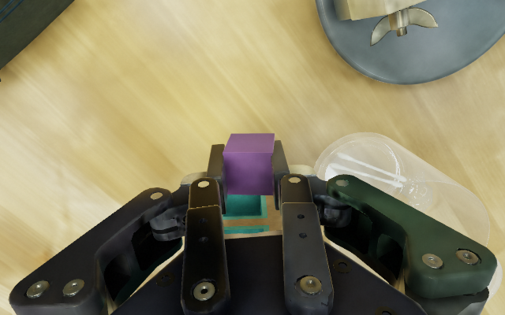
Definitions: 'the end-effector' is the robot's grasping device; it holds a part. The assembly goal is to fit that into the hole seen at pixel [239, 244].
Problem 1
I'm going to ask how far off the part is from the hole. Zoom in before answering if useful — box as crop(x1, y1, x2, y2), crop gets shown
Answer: crop(130, 115, 330, 315)
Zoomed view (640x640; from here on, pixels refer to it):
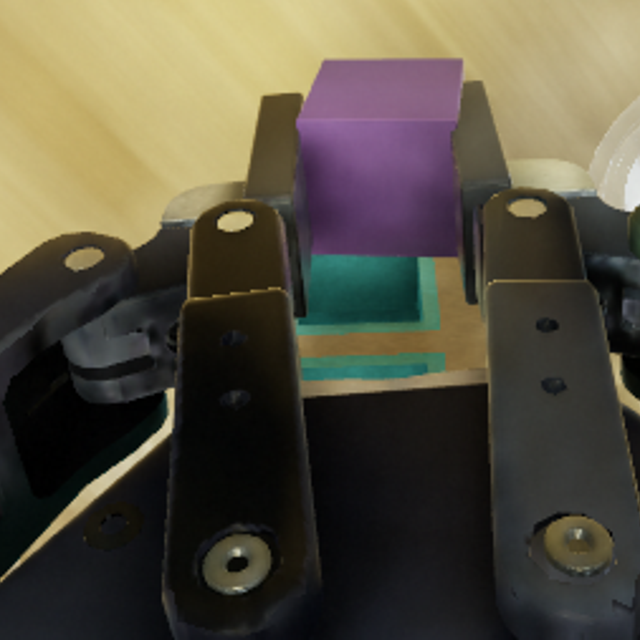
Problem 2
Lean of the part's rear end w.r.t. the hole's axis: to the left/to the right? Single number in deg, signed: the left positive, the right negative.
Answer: 1.2
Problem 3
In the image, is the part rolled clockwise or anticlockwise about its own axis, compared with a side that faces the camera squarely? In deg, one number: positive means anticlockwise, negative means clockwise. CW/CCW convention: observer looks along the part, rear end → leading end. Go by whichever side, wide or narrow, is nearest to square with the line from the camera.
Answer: -7.9
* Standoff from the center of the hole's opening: 30.4 mm
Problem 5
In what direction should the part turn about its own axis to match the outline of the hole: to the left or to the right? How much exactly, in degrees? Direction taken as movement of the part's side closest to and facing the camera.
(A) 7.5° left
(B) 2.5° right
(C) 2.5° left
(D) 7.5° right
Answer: D
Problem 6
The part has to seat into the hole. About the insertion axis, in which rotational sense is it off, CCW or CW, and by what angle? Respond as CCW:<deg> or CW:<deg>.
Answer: CW:7.5
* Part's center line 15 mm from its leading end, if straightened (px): [389, 140]
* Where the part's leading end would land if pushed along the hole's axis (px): [396, 358]
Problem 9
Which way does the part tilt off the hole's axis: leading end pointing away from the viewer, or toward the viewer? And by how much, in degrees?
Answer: 4.0° away
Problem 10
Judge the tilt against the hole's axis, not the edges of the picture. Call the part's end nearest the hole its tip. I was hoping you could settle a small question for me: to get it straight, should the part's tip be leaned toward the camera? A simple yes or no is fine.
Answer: Yes
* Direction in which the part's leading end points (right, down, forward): [0.05, 0.89, 0.45]
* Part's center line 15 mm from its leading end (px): [387, 143]
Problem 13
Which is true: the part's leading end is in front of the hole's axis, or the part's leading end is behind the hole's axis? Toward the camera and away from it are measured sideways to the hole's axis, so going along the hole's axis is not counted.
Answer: Behind
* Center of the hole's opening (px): [351, 414]
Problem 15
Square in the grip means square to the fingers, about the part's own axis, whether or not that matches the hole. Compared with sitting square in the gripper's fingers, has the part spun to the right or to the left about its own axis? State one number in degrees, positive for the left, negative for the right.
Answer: 8.7
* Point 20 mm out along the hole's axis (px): [346, 318]
